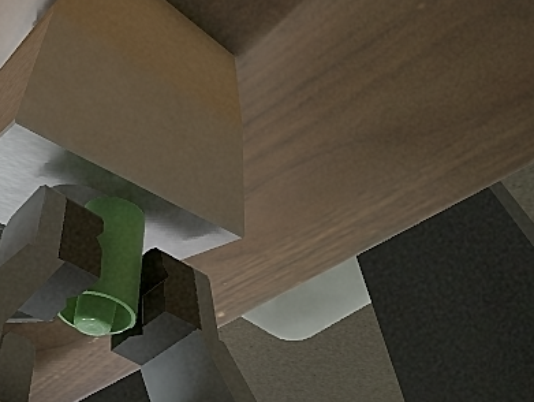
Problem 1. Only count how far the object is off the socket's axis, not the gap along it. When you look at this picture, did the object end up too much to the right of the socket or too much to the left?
right
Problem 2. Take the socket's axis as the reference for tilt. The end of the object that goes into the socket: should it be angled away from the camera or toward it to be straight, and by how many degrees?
Toward the camera, 10°
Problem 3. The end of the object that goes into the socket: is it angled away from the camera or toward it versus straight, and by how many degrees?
Away from the camera, 10°
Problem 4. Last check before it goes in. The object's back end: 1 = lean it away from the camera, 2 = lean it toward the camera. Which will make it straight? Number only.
1
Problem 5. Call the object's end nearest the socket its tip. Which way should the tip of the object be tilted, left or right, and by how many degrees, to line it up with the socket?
Left, 2 degrees
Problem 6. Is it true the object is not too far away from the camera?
Yes
